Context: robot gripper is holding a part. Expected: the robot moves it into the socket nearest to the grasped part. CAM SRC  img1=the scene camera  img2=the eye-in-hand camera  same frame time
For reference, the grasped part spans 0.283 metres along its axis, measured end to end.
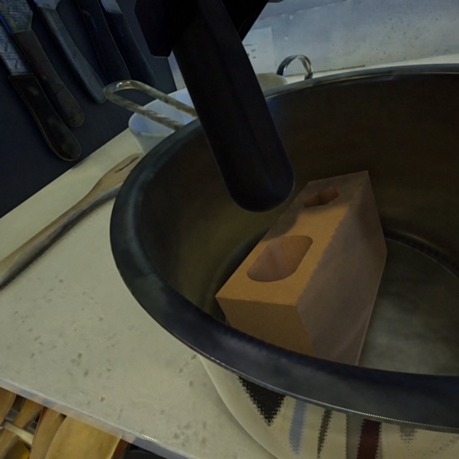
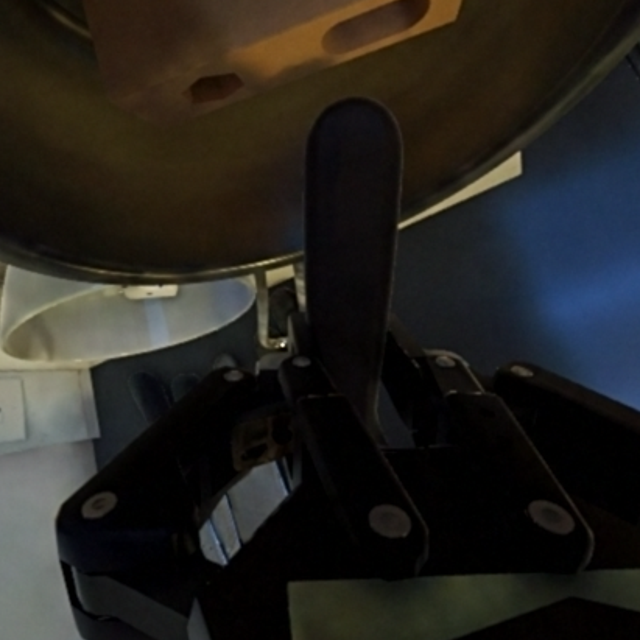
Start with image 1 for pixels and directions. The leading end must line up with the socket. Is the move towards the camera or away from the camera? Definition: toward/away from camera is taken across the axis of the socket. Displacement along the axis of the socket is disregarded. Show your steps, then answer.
Image 1: leading end at [273, 209], socket at [279, 256]
Image 2: leading end at [354, 95], socket at [374, 26]
Let g be the gap along the axis, d the offset away from image 1's camera, and s the offset to the right in image 1
s ≈ 4.4 mm
In image 1 it looks 18.1 mm out along the axis: 0.87 g + 0.5 d - 0.01 s = 18.1
In image 2 it looks -9.7 mm across the axis (right is positive): -0.85 d - 0.52 s = -9.7
Solving: g = 15.8 mm, d = 8.7 mm
Answer: Towards

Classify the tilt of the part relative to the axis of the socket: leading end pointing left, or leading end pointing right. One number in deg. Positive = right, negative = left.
1

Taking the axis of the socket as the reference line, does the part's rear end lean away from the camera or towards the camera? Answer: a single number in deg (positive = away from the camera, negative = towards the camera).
21

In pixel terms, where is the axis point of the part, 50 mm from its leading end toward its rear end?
[224, 94]

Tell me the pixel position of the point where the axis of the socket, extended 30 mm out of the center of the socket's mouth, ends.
[251, 188]

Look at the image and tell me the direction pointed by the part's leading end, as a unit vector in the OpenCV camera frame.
[0.39, 0.92, 0.01]

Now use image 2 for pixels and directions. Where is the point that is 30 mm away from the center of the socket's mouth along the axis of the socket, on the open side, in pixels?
[399, 130]

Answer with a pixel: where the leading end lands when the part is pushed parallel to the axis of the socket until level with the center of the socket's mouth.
[341, 41]

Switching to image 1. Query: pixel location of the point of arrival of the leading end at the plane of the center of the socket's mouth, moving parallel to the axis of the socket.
[286, 242]
